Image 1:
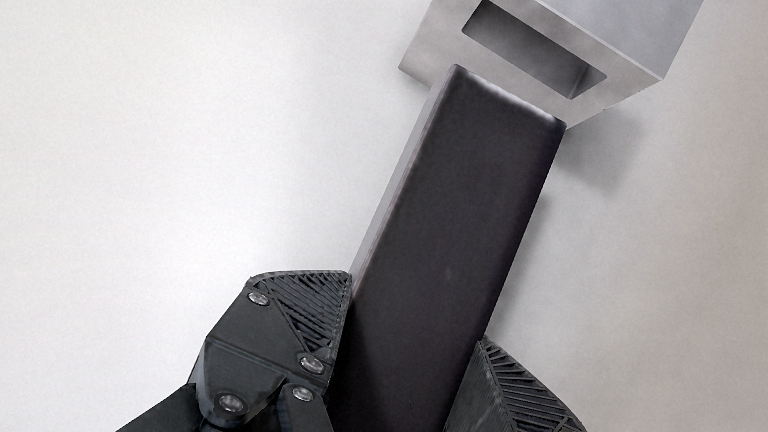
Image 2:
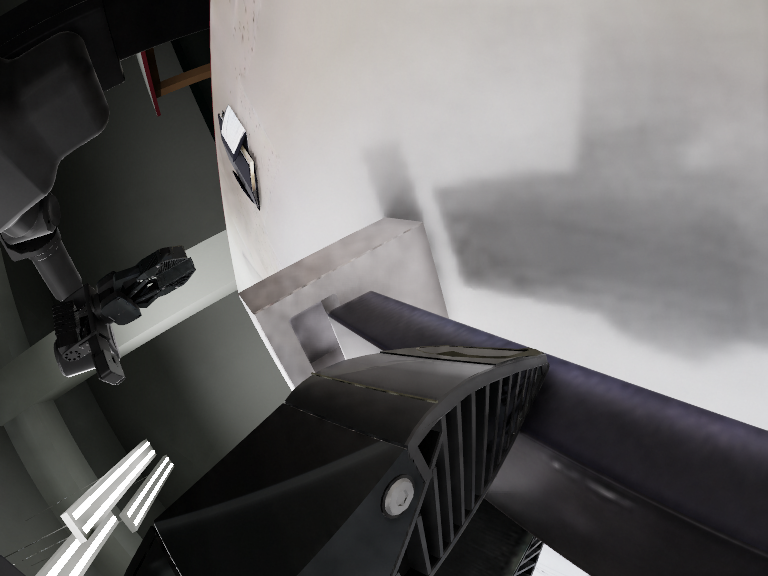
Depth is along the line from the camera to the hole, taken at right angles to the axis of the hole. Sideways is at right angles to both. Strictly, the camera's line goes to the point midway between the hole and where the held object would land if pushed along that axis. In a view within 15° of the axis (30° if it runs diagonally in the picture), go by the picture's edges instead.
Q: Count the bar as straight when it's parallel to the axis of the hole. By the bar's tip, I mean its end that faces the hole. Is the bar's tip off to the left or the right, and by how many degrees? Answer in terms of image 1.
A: The left, 6°
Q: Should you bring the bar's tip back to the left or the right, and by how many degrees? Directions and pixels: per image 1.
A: The right, 6°
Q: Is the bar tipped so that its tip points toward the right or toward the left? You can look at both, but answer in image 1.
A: Its tip points toward the left.
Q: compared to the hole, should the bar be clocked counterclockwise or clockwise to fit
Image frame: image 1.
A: counterclockwise
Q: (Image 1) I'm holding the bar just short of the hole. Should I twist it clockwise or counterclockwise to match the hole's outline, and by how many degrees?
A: Counterclockwise, 3 degrees.
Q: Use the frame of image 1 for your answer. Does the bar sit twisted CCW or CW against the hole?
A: It sits twisted 3° CW.
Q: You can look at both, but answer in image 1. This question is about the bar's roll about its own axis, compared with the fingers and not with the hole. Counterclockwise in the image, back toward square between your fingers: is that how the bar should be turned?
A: Yes
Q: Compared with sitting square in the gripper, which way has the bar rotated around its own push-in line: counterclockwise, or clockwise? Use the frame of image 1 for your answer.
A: It has rotated clockwise, by 5 degrees.
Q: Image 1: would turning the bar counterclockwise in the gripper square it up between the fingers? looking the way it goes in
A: yes
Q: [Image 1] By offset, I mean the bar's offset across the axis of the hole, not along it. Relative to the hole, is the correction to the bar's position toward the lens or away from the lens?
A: Toward the lens
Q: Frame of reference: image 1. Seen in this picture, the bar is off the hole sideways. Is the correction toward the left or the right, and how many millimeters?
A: Toward the right, 1.2 mm
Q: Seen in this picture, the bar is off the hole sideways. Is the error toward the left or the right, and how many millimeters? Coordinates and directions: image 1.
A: Toward the left, 1.2 mm
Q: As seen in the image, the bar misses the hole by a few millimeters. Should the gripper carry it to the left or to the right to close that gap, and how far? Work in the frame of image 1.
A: To the right, 1.2 mm
